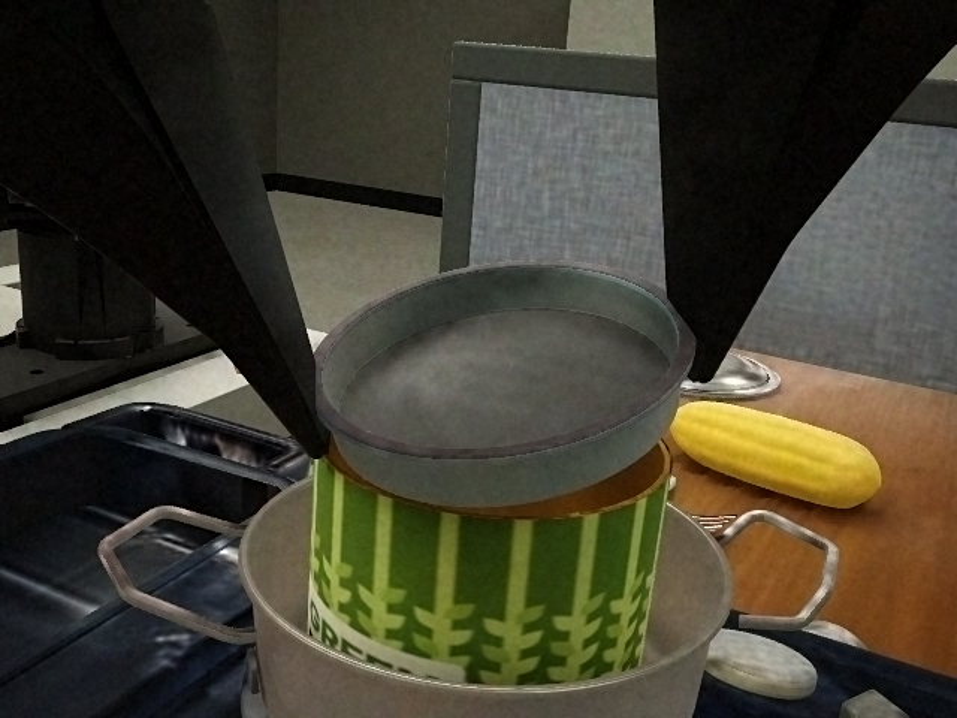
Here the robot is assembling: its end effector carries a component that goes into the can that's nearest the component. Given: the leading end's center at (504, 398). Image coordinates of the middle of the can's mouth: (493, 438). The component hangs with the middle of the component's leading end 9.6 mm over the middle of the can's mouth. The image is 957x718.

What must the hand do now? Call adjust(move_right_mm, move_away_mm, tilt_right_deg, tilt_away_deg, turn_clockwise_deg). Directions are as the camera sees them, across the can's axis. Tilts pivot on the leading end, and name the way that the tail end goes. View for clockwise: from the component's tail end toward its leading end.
adjust(-1.3, 5.5, 11, 13, 0)

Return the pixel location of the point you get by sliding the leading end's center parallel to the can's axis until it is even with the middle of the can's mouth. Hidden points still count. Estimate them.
(500, 450)

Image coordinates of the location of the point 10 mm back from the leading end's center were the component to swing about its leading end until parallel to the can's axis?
(509, 342)
